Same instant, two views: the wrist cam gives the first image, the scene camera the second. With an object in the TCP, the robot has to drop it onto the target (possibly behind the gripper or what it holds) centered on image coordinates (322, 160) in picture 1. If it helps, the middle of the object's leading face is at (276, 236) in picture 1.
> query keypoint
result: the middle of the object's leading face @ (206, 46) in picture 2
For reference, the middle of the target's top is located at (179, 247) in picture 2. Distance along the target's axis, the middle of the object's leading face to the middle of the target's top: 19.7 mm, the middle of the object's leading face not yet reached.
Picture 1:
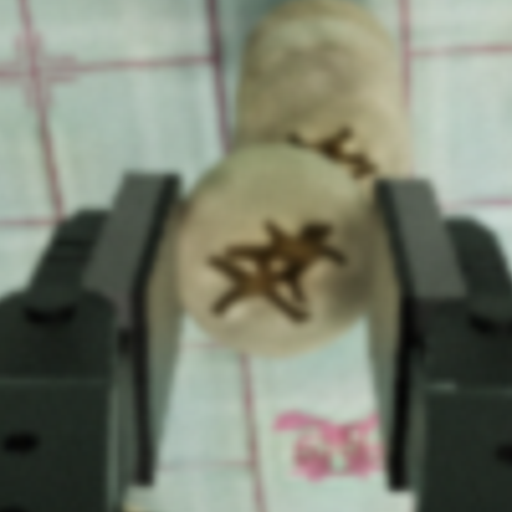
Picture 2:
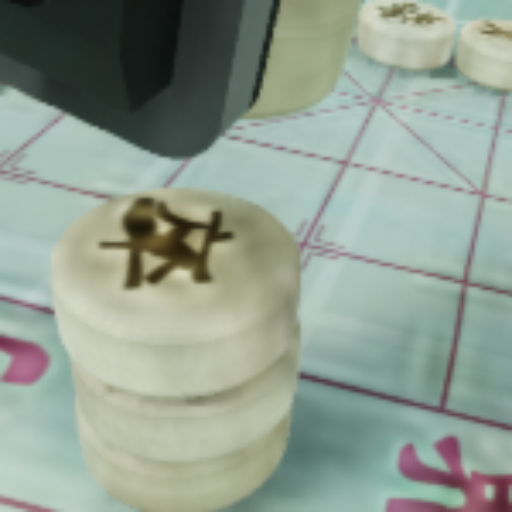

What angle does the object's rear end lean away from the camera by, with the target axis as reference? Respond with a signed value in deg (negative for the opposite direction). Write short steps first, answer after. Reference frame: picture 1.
If it were straight, the object would be seen about 33° from end-on
It's seen about 23° from end-on
Its rear end leans 33 - 23 = 10° towards the camera, so its leading end points away from the camera
Answer: -10
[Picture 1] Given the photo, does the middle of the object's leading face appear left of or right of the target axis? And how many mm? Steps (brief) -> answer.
Leading end at (276, 236), target at (322, 160)
Gap along the axis ≈ 19.7 mm
Pushed straight on, it lands at (280, 157)
Its miss has a component of 42.1 px left
Scale that way ≈ 7.27 px/mm
Offset = 42.1 / 7.27 = 5.8 mm
Answer: left, 5.8 mm
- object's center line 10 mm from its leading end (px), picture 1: (275, 268)
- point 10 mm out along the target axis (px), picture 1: (322, 198)
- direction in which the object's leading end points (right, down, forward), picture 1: [-0.01, -0.28, 0.96]
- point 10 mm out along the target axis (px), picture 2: (175, 164)
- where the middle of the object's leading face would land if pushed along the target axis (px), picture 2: (209, 220)
